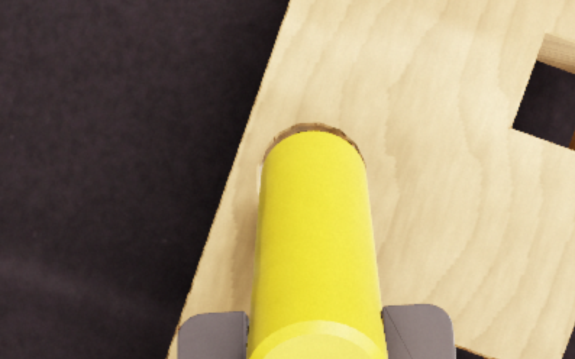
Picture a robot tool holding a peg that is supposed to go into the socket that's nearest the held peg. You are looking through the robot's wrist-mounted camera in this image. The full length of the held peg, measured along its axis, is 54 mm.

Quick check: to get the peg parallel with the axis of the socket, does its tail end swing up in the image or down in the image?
up
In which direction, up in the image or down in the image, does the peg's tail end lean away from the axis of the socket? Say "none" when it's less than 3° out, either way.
down
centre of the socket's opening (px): (311, 178)
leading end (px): (313, 177)
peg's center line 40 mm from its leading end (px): (316, 319)
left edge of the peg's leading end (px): (260, 177)
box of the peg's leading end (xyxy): [261, 128, 366, 224]
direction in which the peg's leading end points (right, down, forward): [-0.02, -0.47, 0.88]
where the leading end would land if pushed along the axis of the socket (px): (313, 177)
